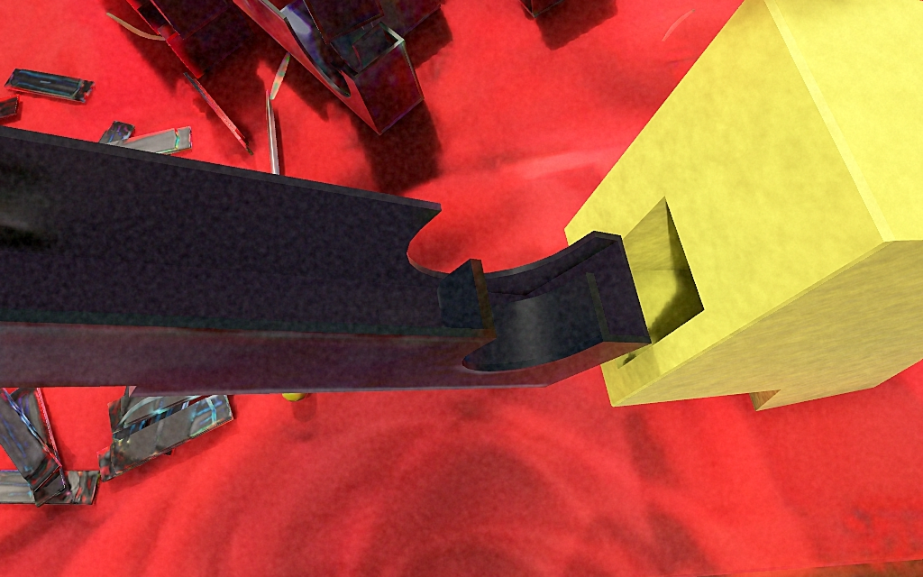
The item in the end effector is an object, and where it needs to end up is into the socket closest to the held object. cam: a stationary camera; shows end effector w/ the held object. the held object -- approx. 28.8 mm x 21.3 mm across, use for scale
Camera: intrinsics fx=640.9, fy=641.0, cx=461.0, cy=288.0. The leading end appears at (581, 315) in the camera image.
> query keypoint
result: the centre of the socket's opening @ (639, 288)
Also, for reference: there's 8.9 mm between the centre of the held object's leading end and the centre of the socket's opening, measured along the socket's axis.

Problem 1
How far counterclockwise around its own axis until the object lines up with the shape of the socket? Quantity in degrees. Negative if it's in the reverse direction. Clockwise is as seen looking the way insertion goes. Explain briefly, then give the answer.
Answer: Across its leading end, its midline runs from (568, 266) to (593, 367)
Matched to the socket, that would run from (567, 267) to (595, 366)
So it's rolled about 3° clockwise
=> 3
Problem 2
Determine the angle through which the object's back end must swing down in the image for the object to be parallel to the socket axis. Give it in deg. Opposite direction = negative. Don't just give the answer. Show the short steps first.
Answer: Leading end at (581, 315)
50 mm back along its center line: (350, 300)
If it were straight, that would be at (324, 328)
The difference has a component of 27.4 px up in the image
At about 6.11 px/mm, that's 27.4 / 6.11 = 4.5 mm
Its back end leans asin(4.5 / 50) = 5° that way, so its leading end points down in the image
=> 5
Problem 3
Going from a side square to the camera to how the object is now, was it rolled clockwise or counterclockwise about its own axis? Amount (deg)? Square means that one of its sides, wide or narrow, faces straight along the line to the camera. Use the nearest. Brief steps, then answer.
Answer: Across its leading end, its midline runs from (568, 266) to (593, 367)
Square to the camera, that would run from (584, 261) to (577, 369)
So it's rolled about 23° counterclockwise
=> counterclockwise, 23°
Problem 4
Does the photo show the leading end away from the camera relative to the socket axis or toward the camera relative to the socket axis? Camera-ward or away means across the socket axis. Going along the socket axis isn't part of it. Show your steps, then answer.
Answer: Leading end at (581, 315), socket at (639, 288)
Gap along the axis ≈ 8.9 mm
Pushed straight in, it lands at (620, 313)
Its miss has a component of 21.0 px away from the camera
Scale that way ≈ 2.84 px/mm
Offset = 21.0 / 2.84 = 7.4 mm
=> away
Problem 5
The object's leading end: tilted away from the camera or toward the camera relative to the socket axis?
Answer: away
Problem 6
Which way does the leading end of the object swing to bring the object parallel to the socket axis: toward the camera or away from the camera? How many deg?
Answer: toward, 17°
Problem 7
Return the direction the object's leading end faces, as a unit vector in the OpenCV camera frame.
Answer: [0.81, 0.07, 0.58]
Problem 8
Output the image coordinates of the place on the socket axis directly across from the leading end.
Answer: (598, 289)
